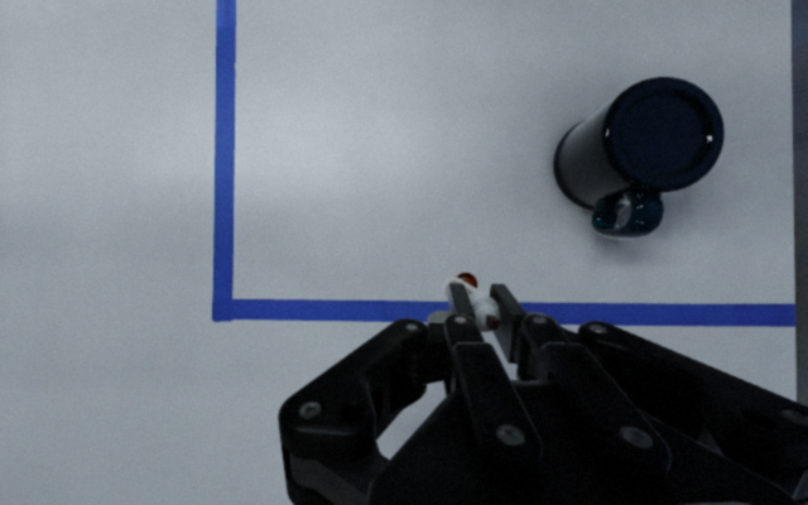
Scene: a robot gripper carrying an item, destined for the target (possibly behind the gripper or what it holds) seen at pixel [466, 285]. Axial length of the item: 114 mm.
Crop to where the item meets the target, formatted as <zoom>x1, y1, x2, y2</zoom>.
<zoom>400, 250, 530, 380</zoom>
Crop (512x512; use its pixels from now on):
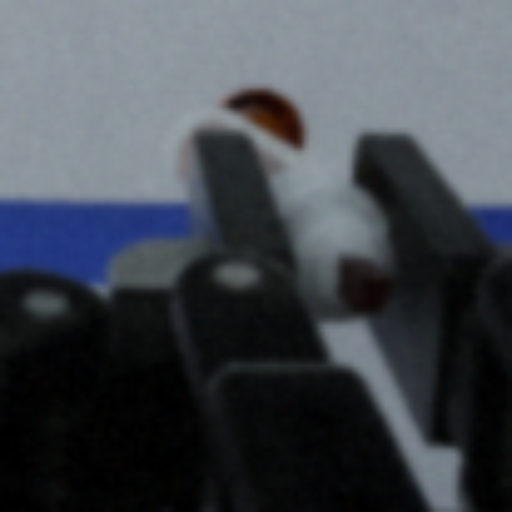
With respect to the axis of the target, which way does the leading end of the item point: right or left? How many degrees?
left, 3°
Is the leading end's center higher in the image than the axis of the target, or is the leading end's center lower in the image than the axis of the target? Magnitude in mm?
lower, 2.4 mm
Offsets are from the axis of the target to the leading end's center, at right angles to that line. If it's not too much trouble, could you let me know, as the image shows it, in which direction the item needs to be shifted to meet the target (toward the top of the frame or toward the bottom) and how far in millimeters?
Toward the top of the frame, 2.4 mm
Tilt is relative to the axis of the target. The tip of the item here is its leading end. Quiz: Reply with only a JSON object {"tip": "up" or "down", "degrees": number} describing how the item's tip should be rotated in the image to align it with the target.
{"tip": "down", "degrees": 2}
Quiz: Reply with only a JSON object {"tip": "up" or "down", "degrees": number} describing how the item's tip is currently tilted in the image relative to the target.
{"tip": "up", "degrees": 2}
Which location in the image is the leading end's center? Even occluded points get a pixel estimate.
x=212, y=153
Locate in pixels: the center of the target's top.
x=261, y=138
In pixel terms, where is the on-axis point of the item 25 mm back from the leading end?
x=233, y=172
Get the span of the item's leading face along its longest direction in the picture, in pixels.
94 px
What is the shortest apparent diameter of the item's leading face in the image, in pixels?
93 px
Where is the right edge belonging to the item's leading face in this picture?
x=259, y=153
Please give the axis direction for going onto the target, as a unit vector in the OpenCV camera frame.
[0.06, 0.01, 1.00]
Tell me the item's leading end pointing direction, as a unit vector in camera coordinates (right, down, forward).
[0.01, -0.02, 1.00]
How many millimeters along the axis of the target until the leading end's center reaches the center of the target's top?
Can't tell exactly from nearly end-on: probably 0 to 17 mm. A look from the side would help.
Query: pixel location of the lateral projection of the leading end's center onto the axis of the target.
x=264, y=140
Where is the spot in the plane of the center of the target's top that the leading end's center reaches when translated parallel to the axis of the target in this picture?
x=210, y=151
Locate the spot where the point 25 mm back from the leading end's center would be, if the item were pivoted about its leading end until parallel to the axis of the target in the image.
x=226, y=168
